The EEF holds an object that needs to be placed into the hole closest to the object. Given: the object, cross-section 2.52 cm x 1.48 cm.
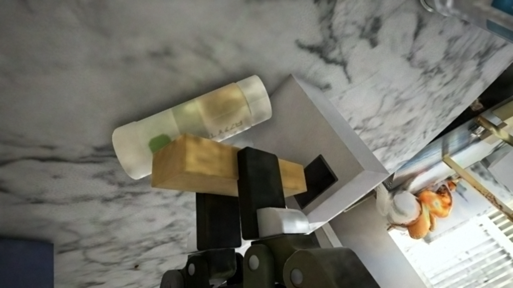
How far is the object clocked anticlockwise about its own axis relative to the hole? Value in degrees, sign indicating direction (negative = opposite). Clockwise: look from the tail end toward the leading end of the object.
-21

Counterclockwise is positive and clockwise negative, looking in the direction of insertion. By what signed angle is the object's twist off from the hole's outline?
-21°

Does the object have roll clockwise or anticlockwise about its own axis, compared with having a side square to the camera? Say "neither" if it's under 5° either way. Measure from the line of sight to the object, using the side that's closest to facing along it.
Anticlockwise

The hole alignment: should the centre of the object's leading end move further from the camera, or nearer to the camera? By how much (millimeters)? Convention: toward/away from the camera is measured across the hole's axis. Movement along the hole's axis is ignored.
Nearer, 5 mm

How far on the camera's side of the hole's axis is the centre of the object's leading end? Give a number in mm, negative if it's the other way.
-5

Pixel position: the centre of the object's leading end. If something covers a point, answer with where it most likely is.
(287, 183)

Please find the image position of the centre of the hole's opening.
(311, 182)

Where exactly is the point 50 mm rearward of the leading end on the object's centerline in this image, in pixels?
(217, 170)

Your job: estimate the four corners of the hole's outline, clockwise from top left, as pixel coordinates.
(289, 184), (319, 156), (335, 180), (302, 207)

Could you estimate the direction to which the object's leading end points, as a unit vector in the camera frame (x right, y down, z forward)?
[0.70, 0.21, 0.68]

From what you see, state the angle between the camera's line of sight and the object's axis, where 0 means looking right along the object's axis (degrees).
39°

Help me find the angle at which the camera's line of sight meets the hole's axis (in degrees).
34°

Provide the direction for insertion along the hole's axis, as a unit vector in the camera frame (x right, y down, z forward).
[0.70, 0.14, 0.70]

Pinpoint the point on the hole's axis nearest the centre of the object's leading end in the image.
(294, 181)

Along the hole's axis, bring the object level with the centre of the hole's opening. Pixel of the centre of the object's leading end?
(304, 184)

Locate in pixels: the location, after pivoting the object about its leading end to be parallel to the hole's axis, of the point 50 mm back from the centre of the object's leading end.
(216, 179)
